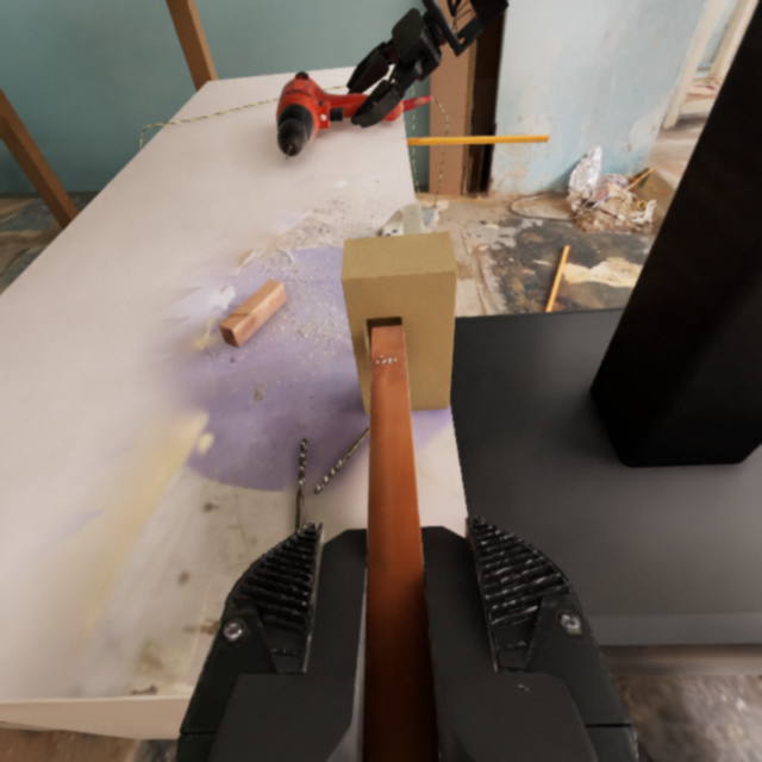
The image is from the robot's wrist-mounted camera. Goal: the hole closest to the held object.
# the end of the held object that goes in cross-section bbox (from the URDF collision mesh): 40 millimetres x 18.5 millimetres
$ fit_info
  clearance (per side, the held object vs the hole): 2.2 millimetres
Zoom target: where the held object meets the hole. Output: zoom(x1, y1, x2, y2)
zoom(170, 240, 550, 620)
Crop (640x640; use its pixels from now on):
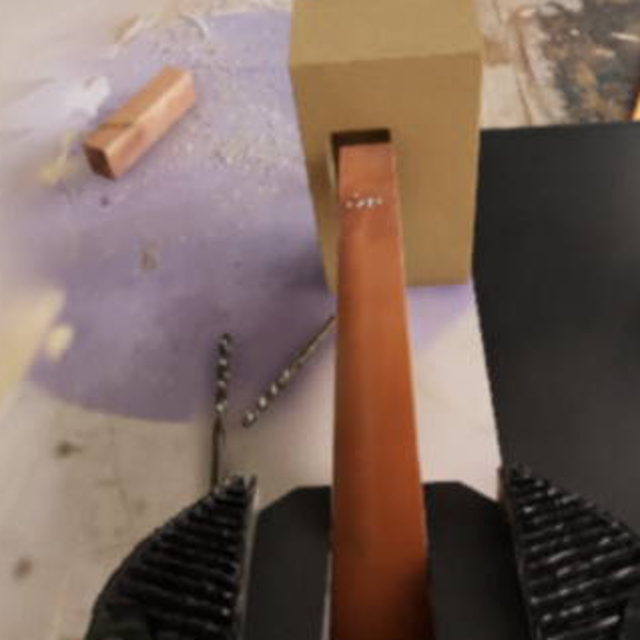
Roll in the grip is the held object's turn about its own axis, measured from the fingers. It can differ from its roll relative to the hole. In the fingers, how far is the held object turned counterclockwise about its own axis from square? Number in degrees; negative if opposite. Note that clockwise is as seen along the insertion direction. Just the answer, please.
2
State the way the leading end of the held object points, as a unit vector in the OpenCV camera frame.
[0.00, -0.64, 0.77]
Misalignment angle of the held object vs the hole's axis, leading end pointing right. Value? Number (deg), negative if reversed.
0
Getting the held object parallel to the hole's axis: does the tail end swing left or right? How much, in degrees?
0 degrees
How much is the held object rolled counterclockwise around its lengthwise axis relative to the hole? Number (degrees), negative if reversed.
1
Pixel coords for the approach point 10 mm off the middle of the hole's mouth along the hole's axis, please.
(361, 197)
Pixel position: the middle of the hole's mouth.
(361, 177)
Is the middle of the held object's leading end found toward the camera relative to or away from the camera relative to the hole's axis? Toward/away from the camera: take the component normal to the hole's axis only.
Away
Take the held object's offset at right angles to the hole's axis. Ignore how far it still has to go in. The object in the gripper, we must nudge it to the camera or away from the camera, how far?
To the camera, 2 mm.
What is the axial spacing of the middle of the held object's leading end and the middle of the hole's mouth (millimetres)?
6 mm
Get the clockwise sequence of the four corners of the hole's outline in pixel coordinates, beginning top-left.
(323, 132), (390, 127), (395, 217), (335, 221)
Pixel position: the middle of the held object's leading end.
(370, 192)
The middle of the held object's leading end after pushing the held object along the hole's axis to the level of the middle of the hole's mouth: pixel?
(370, 181)
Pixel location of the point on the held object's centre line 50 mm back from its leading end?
(374, 288)
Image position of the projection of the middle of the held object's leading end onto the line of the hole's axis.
(361, 188)
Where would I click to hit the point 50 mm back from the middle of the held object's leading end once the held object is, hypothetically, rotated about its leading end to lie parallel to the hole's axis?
(375, 303)
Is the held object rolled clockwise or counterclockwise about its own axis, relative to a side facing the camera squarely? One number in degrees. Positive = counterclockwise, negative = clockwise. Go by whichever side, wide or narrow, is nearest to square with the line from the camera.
3
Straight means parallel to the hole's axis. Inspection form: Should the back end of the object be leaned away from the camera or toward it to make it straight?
The back end should be leaned 8° away from the camera.
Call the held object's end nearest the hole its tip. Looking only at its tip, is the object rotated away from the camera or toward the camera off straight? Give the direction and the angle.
Away from the camera, 8°
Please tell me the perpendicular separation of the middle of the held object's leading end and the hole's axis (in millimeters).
4 mm
